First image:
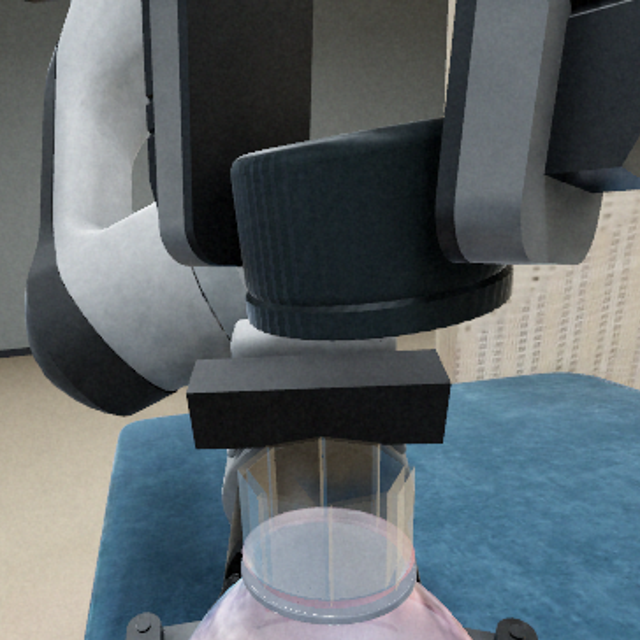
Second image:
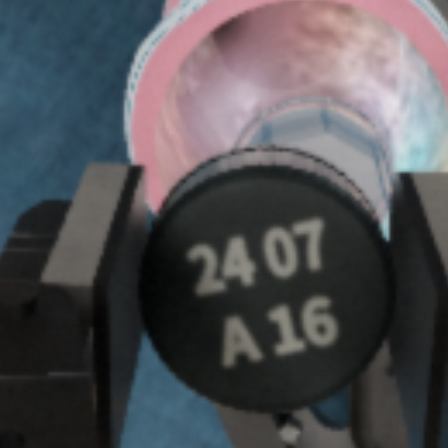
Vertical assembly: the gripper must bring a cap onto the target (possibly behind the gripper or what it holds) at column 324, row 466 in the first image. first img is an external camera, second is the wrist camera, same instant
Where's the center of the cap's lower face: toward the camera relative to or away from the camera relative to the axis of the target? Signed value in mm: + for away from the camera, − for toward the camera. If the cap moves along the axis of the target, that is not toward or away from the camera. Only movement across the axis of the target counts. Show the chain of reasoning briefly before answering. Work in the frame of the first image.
The first image: leading end at [372, 301], target at [324, 466]
The second image: leading end at [266, 262], target at [316, 208]
Let g be the gap along the axis, d the offset away from the first image's camera, and s the offset to the right in the first image
s ≈ 6.6 mm
In the first image it looks 20.4 mm out along the axis: 0.91 g + 0.41 d - 0.02 s = 20.4
In the second image it looks 5.5 mm out along the axis: 0.29 g + 0.89 d + 0.35 s = 5.5
Solving: g = 24.6 mm, d = -4.4 mm
=> -4.4
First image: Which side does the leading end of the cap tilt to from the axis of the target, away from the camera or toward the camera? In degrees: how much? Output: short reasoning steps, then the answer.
If it were straight, the cap would be seen about 83° from end-on
It's seen about 76° from end-on
Its back end leans 83 - 76 = 7° toward the camera, so its leading end points away from the camera
=> Away, 7°
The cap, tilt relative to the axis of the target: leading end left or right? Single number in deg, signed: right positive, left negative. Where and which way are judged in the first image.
+3
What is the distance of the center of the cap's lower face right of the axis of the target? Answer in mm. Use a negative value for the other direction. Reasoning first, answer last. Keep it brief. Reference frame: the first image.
Leading end at [372, 301], target at [324, 466]
Gap along the axis ≈ 24.3 mm
Pushed straight on, it lands at [372, 479]
Its miss has a component of 47.3 px right
Scale that way ≈ 7.11 px/mm
Offset = 47.3 / 7.11 = 6.7 mm
=> +6.7
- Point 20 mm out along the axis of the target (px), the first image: [320, 332]
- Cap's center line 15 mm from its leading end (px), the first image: [365, 170]
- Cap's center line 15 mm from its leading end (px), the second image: [267, 288]
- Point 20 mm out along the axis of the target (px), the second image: [325, 251]
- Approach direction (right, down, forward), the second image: [-0.01, -0.14, 0.99]
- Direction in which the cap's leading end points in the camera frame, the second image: [0.00, -0.02, 1.00]
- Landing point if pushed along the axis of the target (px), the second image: [263, 209]
